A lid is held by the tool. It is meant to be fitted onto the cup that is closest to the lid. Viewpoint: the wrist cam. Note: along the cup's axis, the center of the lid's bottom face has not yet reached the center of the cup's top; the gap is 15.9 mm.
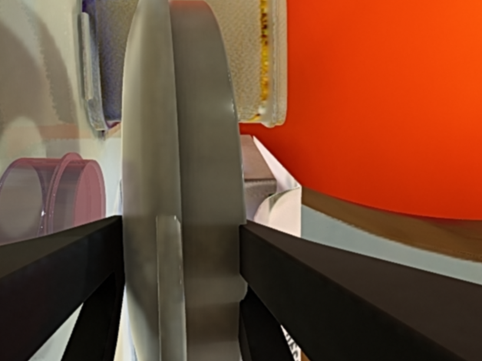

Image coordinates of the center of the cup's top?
(92, 213)

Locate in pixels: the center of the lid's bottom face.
(133, 173)

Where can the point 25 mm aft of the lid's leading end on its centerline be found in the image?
(199, 172)

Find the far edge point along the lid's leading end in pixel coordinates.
(139, 179)

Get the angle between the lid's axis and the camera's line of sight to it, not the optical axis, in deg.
87°

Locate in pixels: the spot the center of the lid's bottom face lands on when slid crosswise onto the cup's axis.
(134, 213)

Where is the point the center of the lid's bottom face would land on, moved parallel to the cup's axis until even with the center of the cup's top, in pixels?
(92, 174)

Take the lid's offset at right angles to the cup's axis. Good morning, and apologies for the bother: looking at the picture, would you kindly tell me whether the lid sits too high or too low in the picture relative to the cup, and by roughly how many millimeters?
Too high, by 14.4 mm

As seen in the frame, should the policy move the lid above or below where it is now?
Below

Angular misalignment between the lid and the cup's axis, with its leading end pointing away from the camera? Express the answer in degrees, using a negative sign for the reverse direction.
-7

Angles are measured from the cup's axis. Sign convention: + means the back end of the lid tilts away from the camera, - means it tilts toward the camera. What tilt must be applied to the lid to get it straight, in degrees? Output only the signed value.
-7

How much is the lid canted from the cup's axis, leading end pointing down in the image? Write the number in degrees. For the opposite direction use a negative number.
1

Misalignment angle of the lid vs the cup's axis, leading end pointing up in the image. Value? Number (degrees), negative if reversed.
-1
